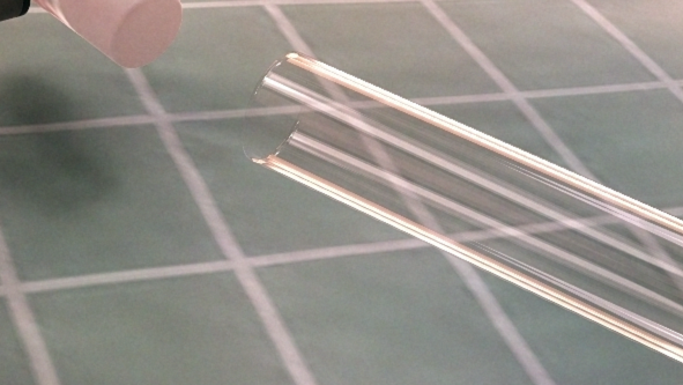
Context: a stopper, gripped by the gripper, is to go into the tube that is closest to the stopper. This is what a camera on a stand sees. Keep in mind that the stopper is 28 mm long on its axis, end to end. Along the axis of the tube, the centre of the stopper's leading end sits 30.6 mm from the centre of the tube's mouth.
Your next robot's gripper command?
Tilt the stopper's back end 14° toward the bottom of the picture and 6° to the near side, pivoting on its leading end. Move the stopper 2.7 mm toward the bottom of the picture and 4.3 mm to the near side. Then push it straight in.
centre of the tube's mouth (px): (275, 106)
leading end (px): (149, 32)
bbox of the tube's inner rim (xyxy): [243, 55, 306, 156]
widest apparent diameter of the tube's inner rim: 109 px
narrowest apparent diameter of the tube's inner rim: 49 px
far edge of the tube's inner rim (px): (297, 116)
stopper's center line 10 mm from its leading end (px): (114, 2)
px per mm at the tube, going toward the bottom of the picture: 6.0
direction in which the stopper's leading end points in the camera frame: [0.68, 0.59, -0.43]
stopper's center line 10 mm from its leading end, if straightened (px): (105, 12)
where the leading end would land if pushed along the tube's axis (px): (292, 96)
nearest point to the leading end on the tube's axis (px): (131, 40)
